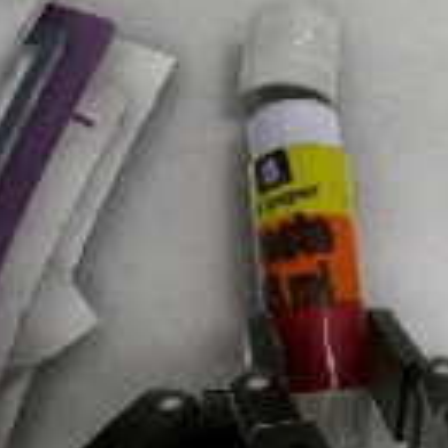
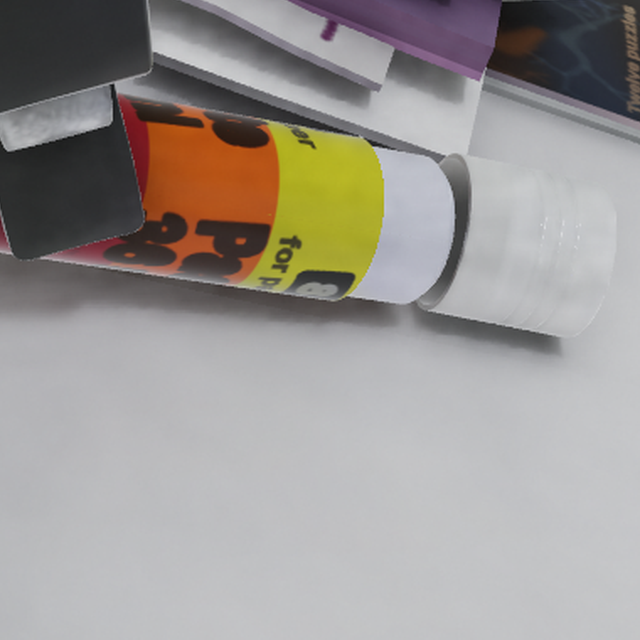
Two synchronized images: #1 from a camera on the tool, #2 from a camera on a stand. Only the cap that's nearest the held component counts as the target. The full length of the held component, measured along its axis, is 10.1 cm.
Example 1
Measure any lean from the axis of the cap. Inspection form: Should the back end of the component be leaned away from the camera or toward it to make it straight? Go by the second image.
The back end should be leaned 10.1° away from the camera.

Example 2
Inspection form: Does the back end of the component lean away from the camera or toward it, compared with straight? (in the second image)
The back end leans 10.1° toward the camera.

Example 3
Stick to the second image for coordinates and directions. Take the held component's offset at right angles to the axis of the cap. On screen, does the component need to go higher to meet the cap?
Yes

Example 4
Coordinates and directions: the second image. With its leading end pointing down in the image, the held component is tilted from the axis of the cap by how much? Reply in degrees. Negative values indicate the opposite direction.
-1.7

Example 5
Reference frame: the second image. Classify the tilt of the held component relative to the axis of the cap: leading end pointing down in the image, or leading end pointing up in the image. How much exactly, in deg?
up, 1.7°
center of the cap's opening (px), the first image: (286, 103)
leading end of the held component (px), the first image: (292, 115)
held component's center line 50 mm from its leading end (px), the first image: (309, 273)
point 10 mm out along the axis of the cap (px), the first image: (284, 132)
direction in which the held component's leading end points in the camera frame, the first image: [-0.08, -0.99, 0.07]
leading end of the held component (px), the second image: (421, 231)
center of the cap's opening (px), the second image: (439, 231)
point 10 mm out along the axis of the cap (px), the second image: (387, 220)
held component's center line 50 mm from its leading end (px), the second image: (167, 189)
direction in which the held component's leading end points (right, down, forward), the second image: [0.85, 0.13, 0.50]
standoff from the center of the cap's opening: 4 mm
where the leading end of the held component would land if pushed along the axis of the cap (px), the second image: (442, 235)
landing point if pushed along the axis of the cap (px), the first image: (292, 103)
